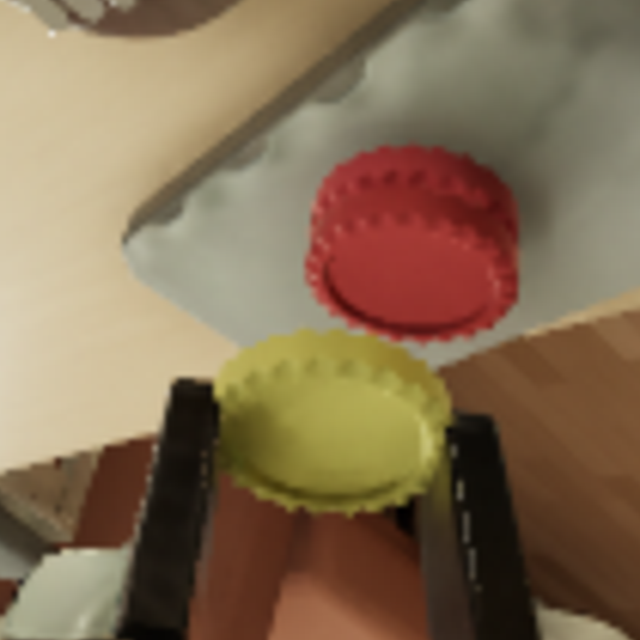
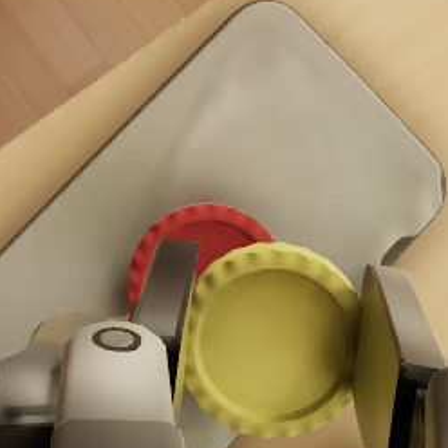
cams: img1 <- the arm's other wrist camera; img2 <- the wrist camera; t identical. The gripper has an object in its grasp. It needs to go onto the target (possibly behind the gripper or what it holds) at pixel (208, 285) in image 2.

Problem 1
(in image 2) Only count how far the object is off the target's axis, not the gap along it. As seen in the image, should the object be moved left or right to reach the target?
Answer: Left
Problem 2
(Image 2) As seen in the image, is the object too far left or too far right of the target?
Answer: Too far right
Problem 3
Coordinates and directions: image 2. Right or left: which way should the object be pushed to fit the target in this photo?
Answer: It should be pushed to the left.
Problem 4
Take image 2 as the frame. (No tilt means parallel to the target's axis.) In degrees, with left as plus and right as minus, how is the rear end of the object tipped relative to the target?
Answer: +7°
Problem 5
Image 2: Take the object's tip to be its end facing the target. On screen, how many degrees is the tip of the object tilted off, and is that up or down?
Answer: 9°, up
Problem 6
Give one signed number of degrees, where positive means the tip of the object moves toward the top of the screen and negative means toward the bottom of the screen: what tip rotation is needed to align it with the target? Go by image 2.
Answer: -9
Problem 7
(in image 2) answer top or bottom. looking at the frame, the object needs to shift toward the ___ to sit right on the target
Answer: top
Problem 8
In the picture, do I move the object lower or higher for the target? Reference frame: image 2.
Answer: Move it higher in the picture.
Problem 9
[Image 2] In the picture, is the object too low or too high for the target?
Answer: It's too low in the picture.
